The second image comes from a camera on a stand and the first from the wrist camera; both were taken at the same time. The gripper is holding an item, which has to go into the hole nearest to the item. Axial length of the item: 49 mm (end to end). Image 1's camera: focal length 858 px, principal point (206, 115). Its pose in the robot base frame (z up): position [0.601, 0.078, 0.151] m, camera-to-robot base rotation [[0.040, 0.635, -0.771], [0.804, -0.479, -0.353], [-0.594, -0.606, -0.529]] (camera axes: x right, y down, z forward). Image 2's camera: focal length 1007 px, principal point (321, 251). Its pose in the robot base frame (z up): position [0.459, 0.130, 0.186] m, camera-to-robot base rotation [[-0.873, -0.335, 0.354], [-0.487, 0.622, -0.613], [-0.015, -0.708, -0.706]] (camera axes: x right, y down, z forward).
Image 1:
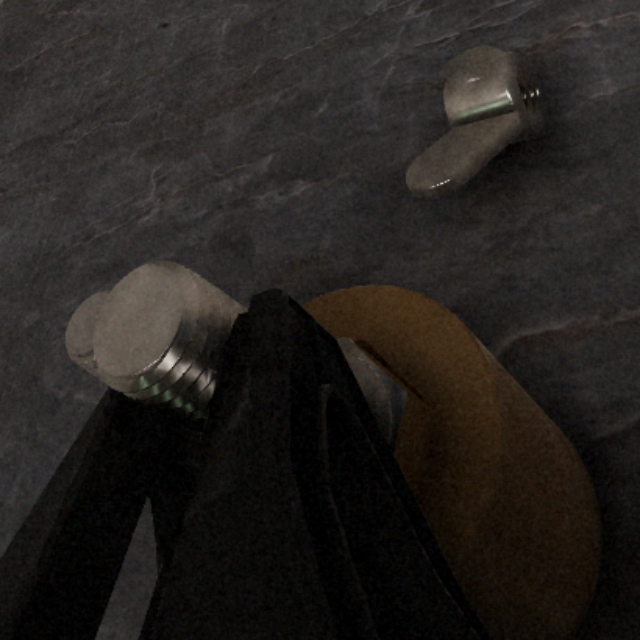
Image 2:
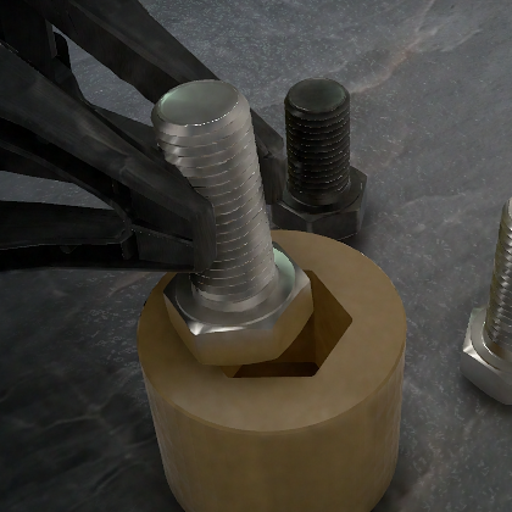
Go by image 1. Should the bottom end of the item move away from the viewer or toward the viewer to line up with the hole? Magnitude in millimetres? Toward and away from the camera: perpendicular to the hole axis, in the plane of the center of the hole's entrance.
away, 5 mm
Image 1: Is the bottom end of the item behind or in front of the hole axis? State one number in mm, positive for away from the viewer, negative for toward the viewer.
-5
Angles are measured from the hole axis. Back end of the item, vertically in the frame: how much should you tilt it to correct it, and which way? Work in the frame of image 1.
4.2°, up
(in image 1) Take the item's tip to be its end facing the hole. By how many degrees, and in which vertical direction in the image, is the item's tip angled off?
4.2° up
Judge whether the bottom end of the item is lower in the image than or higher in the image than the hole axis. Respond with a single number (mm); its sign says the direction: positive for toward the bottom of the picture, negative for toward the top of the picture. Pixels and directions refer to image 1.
0
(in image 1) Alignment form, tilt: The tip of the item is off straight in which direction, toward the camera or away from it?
The tip is off straight by 3.8° away from the camera.
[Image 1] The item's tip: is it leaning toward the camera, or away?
away
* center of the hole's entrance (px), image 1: (334, 432)
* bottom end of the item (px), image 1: (353, 448)
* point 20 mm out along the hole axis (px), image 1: (261, 374)
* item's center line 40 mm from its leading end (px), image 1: (186, 347)
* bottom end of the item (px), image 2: (242, 319)
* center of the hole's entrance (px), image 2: (271, 321)
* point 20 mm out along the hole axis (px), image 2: (266, 247)
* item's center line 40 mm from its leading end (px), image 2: (208, 149)
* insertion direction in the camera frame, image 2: [0.01, 0.71, 0.71]
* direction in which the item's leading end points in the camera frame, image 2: [0.09, 0.75, 0.66]
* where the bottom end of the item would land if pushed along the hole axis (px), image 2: (243, 324)
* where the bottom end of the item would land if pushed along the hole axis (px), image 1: (357, 452)
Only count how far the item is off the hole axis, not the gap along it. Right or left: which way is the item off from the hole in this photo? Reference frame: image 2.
It's off to the left.
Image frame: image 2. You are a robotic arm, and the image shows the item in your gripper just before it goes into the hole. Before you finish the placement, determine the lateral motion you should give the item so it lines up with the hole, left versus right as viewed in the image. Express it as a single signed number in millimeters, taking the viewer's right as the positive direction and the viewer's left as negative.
+5 mm
